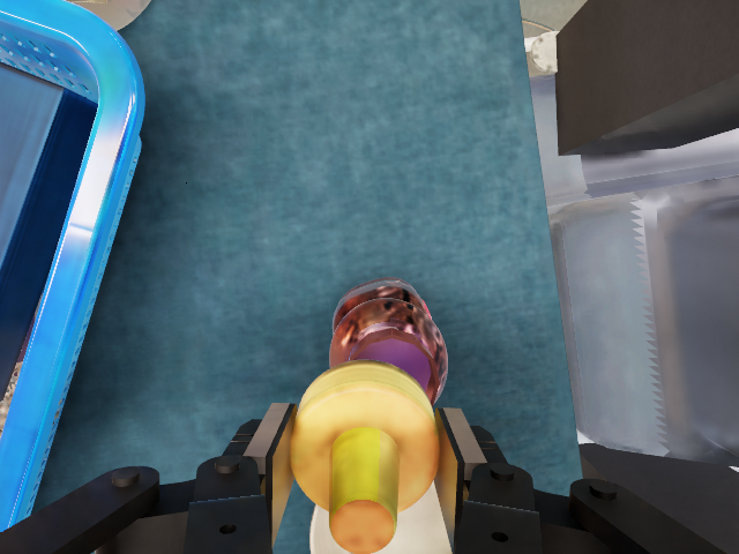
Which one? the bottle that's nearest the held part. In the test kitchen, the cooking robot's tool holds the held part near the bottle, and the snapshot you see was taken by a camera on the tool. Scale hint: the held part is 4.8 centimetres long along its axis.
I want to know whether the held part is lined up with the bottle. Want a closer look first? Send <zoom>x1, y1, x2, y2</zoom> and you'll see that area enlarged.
<zoom>170, 244, 480, 554</zoom>
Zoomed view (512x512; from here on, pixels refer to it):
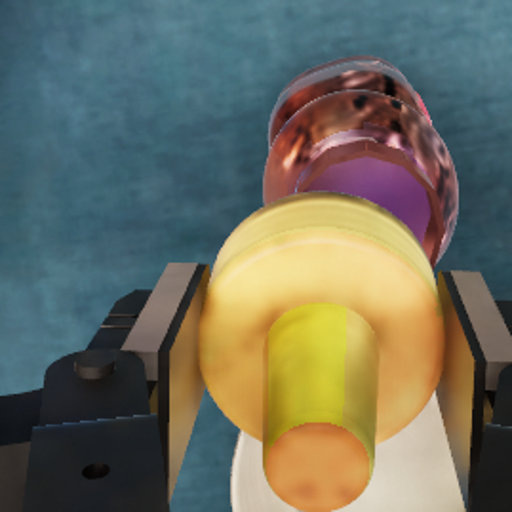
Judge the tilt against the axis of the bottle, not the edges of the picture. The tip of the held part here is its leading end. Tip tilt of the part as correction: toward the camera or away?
As correction, the tip should be tilted 8.4° away from the camera.
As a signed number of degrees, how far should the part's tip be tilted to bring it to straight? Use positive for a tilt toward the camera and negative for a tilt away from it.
-8.4°
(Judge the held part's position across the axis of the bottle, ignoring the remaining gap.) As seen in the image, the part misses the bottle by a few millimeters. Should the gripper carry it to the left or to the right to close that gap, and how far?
To the right, 9.4 mm
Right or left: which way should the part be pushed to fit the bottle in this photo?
It should be pushed to the right.
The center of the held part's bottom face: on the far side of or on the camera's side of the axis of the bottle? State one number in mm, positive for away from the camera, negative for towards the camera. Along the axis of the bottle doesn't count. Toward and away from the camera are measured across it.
+2.1
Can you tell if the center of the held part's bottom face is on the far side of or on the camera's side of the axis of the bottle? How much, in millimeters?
2.1 mm to the far side
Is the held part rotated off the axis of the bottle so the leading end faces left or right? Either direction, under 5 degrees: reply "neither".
neither
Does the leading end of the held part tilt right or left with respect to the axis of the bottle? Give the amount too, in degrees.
0.7 degrees right
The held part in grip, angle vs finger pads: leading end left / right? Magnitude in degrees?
0.0 degrees
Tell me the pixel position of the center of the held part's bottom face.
(322, 293)
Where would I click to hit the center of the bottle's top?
(365, 228)
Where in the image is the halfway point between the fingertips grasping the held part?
(321, 333)
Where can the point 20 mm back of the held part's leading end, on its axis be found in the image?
(321, 352)
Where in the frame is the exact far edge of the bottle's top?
(370, 305)
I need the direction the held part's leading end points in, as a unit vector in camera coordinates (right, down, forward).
[0.01, -0.21, 0.98]
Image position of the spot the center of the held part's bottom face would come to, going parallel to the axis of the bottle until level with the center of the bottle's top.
(324, 240)
